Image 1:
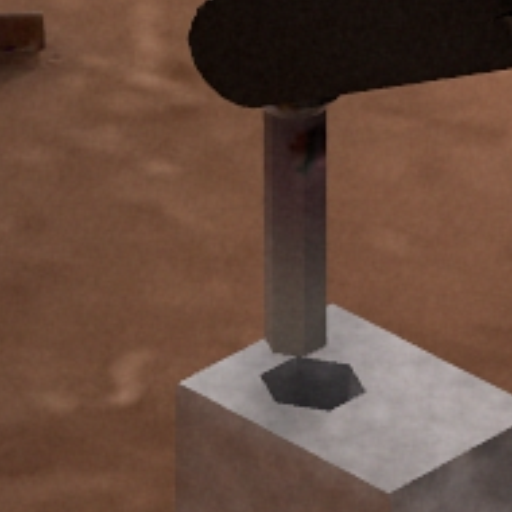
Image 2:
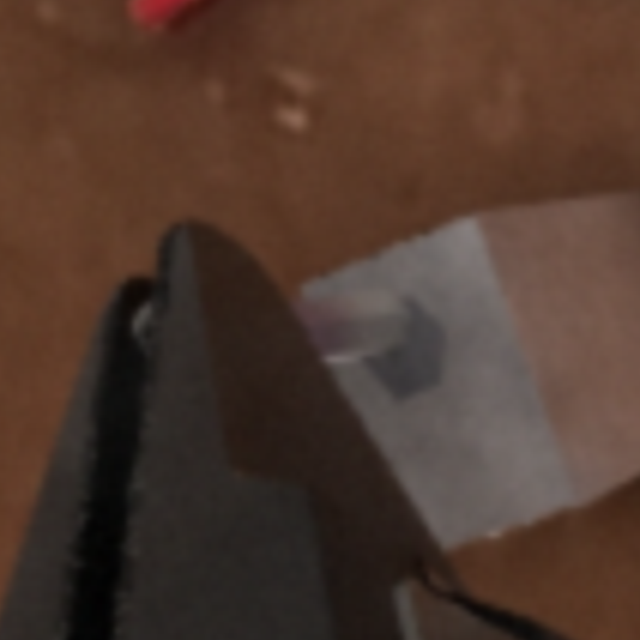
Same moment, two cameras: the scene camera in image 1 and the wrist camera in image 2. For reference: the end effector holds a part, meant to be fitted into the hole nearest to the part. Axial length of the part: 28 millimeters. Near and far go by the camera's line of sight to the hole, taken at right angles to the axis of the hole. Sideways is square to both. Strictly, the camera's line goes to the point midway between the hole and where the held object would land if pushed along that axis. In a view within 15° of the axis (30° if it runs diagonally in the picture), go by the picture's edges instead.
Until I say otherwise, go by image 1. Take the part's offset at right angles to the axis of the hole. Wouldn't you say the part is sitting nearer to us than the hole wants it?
No

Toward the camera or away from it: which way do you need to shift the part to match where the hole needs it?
Toward
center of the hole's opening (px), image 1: (312, 383)
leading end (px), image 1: (295, 341)
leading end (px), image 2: (382, 321)
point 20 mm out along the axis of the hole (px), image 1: (317, 139)
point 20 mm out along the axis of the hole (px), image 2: (270, 382)
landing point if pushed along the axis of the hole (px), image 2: (397, 318)

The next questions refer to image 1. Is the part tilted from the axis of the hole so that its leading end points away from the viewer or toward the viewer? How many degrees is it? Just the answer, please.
toward, 2 degrees

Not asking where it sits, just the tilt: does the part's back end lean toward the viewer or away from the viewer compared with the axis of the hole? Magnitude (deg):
away, 2 degrees
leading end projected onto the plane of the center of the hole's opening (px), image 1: (295, 371)

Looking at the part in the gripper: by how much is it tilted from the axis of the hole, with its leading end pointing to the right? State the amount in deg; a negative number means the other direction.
1
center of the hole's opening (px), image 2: (403, 346)
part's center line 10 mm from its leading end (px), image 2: (317, 330)
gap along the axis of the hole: 2.5 mm

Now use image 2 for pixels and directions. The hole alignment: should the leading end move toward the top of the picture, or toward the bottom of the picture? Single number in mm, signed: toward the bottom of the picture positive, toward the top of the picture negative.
2.0

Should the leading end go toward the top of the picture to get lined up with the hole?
no
